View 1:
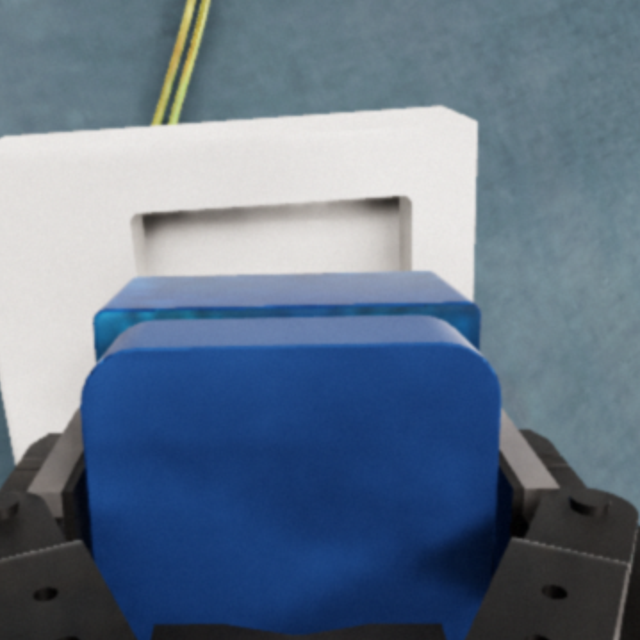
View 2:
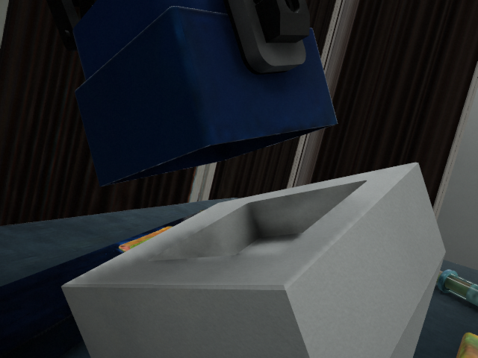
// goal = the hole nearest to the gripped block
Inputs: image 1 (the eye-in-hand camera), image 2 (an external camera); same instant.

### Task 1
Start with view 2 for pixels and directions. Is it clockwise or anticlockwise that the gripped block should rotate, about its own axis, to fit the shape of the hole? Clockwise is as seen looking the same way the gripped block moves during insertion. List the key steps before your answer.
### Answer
Across its leading end, its midline runs from (142, 170) to (273, 144)
Matched to the hole, that would run from (144, 169) to (271, 145)
So it's rolled about 2° clockwise
So: Anticlockwise
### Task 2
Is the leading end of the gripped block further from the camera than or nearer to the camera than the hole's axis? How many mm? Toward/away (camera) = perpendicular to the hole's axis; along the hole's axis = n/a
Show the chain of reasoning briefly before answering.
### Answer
View 2: leading end at (218, 155), hole at (258, 219)
View 1: leading end at (285, 422), hole at (278, 337)
Let g be the gap along the axis, d the offset away from view 2's camera, and s the offset to the right in view 2
s ≈ -5.7 mm
In view 2 it looks 26.0 mm out along the axis: 0.98 g + 0.22 d = 26.0
In view 1 it looks 17.9 mm out along the axis: 0.35 g - 0.68 d - 0.64 s = 17.9
Solving: g = 28.0 mm, d = -6.5 mm
So: Nearer, 6.5 mm
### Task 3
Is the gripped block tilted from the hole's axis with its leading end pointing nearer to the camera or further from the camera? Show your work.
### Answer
If it were straight, the gripped block would be seen about 88° from end-on
It's seen about 94° from end-on
Its tail end leans 94 - 88 = 6° further from the camera, so its leading end points nearer to the camera
So: Nearer
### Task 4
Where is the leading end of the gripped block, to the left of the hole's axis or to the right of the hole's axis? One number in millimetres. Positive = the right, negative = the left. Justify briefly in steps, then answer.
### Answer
Leading end at (218, 155), hole at (258, 219)
Gap along the axis ≈ 28.1 mm
Pushed straight in, it lands at (245, 228)
Its miss has a component of 15.5 px to the left
Scale that way ≈ 2.72 px/mm
Offset = 15.5 / 2.72 = 5.7 mm
So: -5.7
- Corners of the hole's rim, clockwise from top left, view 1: (129, 213), (412, 194), (412, 448), (159, 462)
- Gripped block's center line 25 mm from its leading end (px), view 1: (287, 467)
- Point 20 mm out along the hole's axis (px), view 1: (280, 369)
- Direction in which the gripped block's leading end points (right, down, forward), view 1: [0.02, -0.23, 0.97]
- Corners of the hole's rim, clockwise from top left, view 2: (146, 261), (247, 202), (368, 179), (278, 252)
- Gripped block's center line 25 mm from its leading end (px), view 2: (200, 86)
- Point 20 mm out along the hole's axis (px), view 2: (240, 170)
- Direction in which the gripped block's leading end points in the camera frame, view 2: [0.26, 0.97, 0.00]
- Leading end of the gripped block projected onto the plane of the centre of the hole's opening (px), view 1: (281, 370)
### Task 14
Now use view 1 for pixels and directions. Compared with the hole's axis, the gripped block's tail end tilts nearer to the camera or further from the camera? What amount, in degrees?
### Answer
Nearer, 7°
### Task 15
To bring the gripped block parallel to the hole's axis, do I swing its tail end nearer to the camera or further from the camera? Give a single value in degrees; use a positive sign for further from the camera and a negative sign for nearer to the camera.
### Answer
7
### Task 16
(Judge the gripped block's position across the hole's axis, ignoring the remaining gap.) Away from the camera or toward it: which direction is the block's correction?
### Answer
Toward the camera.
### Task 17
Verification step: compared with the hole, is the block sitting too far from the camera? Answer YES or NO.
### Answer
YES
